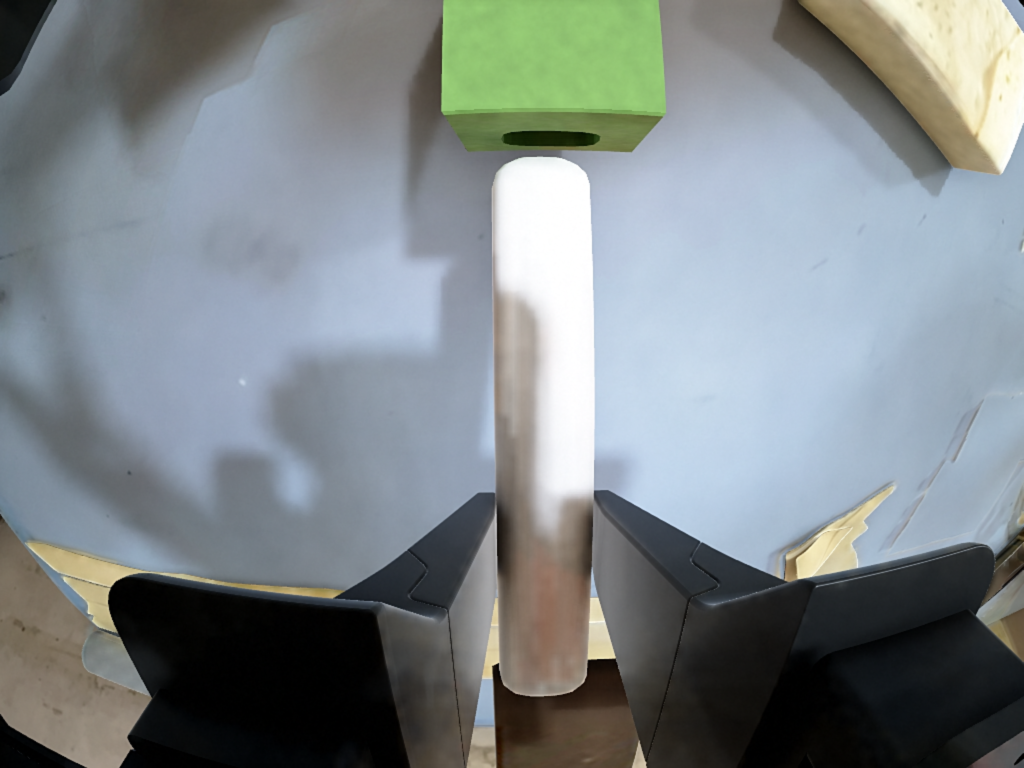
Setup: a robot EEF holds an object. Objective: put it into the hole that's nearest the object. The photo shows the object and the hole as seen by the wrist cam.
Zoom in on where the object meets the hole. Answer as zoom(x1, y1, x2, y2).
zoom(290, 100, 730, 540)
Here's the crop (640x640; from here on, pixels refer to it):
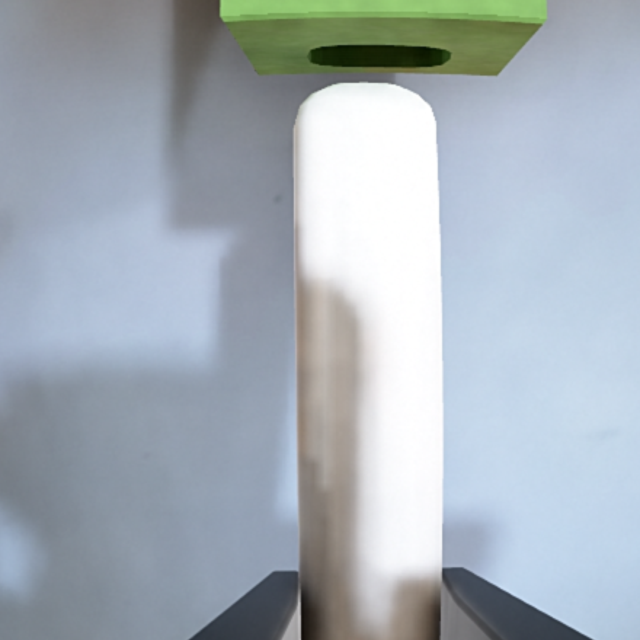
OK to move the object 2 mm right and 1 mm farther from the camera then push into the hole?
Not yet. Tilt the object's back end 11° farther from the camera, pivoting on its leading end. Then make that move, and push it straight in.
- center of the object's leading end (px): [363, 86]
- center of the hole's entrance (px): [379, 56]
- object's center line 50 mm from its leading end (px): [368, 437]
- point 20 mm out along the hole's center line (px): [380, 191]
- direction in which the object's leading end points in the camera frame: [-0.01, -1.00, -0.05]
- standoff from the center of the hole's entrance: 5 mm
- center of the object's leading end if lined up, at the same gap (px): [379, 87]
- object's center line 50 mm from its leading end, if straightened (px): [364, 426]
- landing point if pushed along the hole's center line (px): [363, 56]
